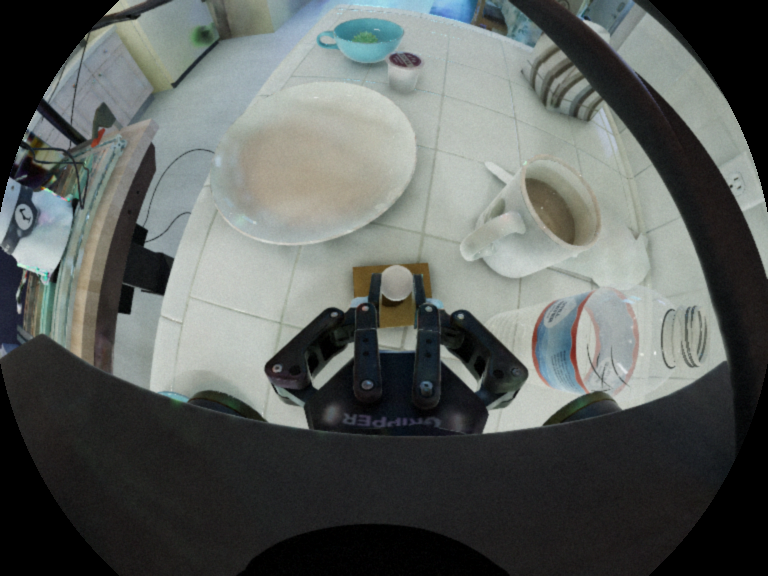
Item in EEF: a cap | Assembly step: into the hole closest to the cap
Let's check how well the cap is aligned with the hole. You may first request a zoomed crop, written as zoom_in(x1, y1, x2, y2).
zoom_in(340, 240, 440, 340)
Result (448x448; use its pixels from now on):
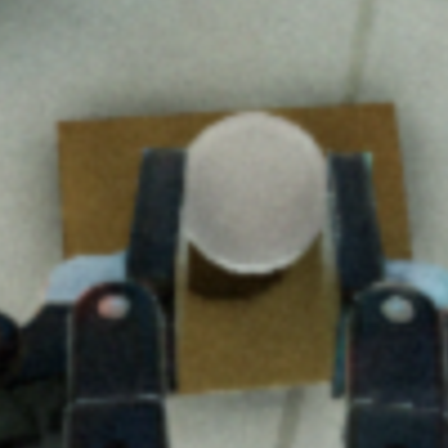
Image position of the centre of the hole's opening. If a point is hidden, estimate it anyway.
[225, 222]
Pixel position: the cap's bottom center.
[252, 196]
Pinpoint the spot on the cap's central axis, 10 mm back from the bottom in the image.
[253, 190]
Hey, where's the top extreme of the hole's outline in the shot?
[225, 144]
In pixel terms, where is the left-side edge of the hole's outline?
[145, 221]
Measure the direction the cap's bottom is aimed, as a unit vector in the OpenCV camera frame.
[0.02, 0.08, 1.00]
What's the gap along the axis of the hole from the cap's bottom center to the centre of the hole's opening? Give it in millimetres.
Unclear when looking along the axis: probably 15 to 39 mm. A side view would help.
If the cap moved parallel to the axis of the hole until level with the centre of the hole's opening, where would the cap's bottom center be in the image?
[237, 224]
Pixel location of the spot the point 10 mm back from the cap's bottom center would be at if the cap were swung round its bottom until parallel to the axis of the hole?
[259, 184]
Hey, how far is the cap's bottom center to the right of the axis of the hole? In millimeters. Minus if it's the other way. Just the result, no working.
2
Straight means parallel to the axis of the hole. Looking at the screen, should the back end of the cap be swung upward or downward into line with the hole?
upward
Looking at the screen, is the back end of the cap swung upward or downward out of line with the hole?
downward
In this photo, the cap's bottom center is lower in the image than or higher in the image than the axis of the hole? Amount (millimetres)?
0 mm
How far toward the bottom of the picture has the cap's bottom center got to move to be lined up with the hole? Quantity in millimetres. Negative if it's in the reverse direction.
0
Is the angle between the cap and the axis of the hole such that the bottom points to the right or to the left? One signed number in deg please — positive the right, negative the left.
5
